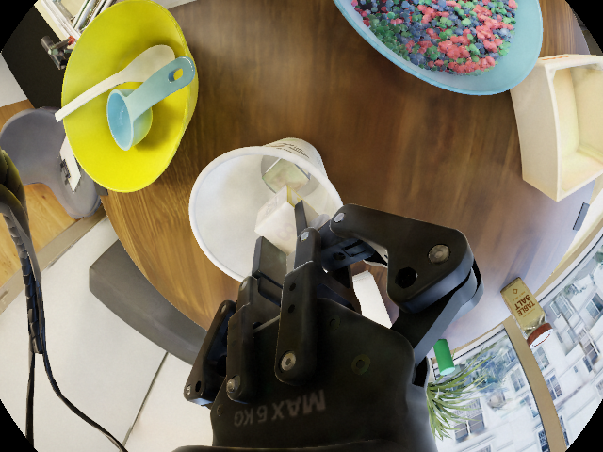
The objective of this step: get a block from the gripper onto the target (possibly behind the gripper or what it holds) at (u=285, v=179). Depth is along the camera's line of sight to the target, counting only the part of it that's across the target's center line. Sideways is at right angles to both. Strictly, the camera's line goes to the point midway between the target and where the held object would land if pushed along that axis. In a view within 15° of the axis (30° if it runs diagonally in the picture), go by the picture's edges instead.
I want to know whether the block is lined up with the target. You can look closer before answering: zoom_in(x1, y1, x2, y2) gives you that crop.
zoom_in(250, 140, 360, 250)
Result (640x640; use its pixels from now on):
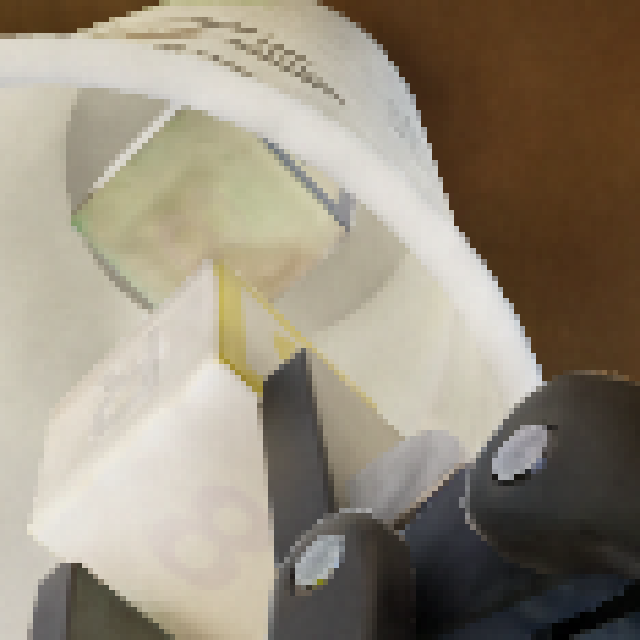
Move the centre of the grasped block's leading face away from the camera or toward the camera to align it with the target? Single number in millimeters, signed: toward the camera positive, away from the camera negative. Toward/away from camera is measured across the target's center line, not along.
8.4
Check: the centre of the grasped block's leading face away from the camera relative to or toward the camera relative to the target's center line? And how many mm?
Away, 8.4 mm
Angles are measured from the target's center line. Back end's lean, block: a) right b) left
a
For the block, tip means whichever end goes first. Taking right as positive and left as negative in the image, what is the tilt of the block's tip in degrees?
-9°
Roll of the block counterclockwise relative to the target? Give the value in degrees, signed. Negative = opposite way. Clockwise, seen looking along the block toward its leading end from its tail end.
0
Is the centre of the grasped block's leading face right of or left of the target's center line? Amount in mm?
Right, 10.0 mm
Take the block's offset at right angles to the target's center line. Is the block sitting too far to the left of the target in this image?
No
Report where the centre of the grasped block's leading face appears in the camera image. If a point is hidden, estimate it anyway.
(215, 407)
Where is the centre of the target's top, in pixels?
(206, 228)
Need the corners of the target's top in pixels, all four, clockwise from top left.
(62, 223), (206, 82), (356, 236), (207, 364)
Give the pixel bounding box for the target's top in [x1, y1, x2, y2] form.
[62, 82, 356, 364]
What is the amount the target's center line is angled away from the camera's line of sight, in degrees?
22°
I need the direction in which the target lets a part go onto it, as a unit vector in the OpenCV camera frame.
[0.10, -0.51, 0.86]
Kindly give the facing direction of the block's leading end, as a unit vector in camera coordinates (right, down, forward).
[-0.06, -0.52, 0.85]
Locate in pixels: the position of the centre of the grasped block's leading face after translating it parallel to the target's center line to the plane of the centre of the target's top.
(250, 305)
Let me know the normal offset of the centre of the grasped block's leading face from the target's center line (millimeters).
13.0 mm
